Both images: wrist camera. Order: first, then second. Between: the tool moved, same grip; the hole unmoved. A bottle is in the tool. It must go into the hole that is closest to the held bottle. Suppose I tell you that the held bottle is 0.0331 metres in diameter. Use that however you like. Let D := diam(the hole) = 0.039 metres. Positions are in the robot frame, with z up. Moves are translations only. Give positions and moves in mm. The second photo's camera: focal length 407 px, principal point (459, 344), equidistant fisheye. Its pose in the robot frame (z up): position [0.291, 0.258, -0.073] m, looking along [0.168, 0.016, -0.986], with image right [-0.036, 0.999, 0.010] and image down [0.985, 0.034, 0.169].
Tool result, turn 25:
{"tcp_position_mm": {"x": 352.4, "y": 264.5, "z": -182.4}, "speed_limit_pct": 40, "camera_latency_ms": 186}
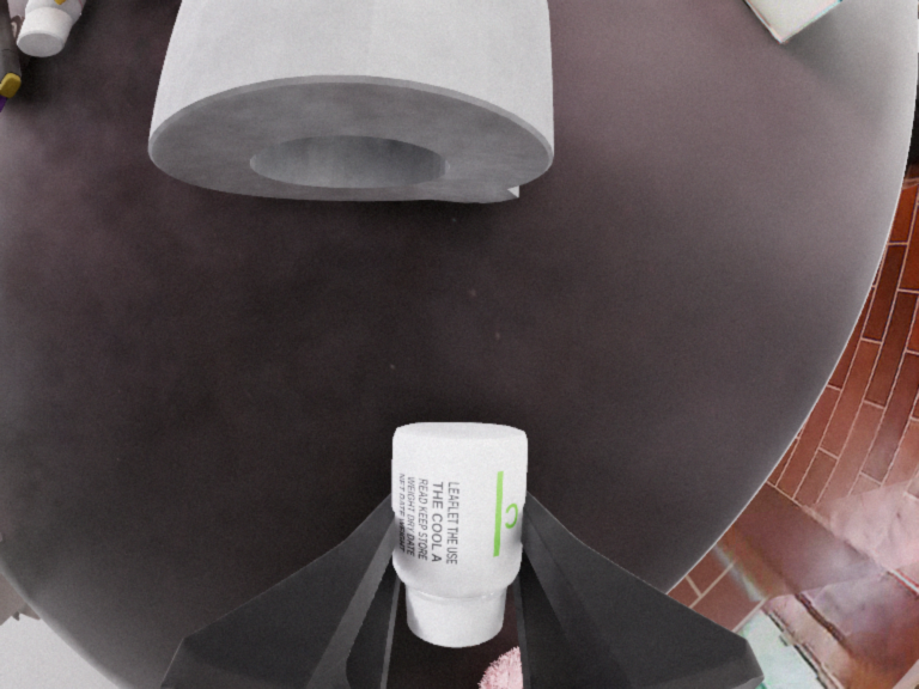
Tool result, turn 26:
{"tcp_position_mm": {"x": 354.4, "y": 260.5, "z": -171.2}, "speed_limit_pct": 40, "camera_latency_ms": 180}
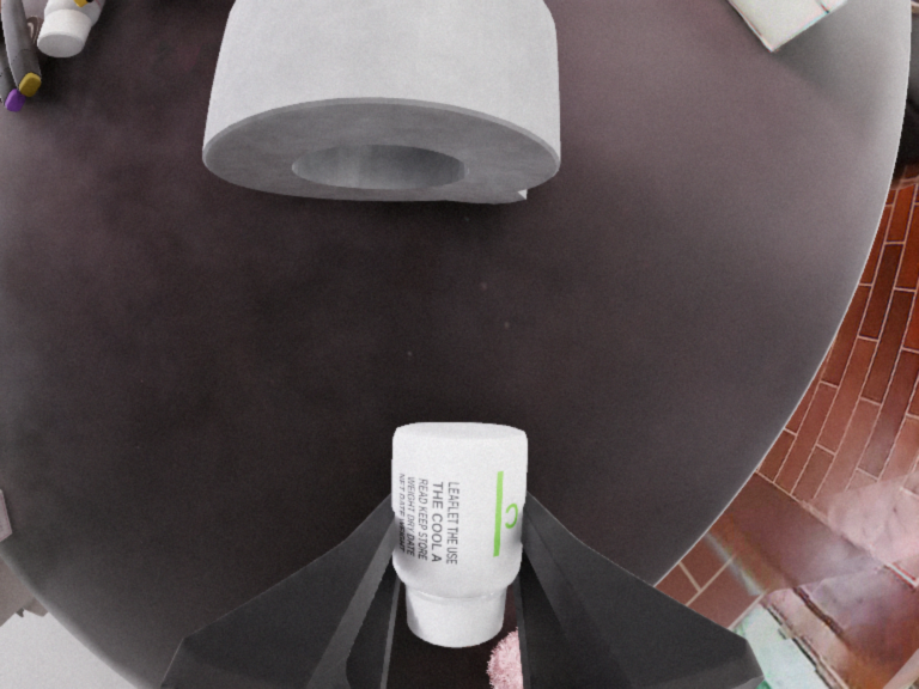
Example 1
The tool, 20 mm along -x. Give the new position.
{"x": 334.4, "y": 260.5, "z": -171.2}
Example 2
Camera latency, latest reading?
180 ms
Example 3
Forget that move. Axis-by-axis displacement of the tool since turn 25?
{"x": 2.0, "y": -4.0, "z": 11.2}
